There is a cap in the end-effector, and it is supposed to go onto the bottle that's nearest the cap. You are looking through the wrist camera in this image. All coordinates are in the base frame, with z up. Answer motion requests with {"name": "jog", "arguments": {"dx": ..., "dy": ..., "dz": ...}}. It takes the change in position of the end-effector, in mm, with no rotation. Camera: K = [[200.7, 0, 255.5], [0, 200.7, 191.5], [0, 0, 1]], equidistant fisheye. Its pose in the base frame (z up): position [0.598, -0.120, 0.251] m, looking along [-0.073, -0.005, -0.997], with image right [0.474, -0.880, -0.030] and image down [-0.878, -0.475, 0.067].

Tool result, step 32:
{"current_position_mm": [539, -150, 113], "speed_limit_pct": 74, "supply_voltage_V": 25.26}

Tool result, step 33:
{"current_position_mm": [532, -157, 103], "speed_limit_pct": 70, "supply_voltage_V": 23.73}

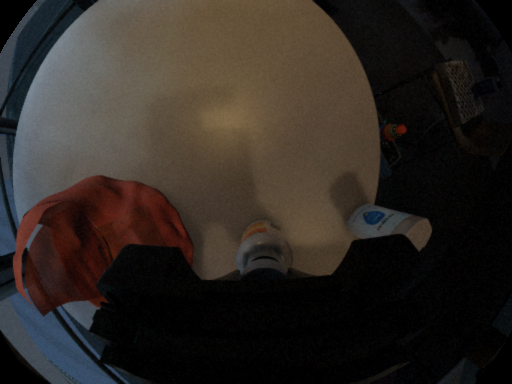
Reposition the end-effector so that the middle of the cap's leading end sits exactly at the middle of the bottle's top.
{"name": "jog", "arguments": {"dx": 2, "dy": 1, "dz": -6}}
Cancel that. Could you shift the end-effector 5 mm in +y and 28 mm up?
{"name": "jog", "arguments": {"dx": 0, "dy": 5, "dz": 28}}
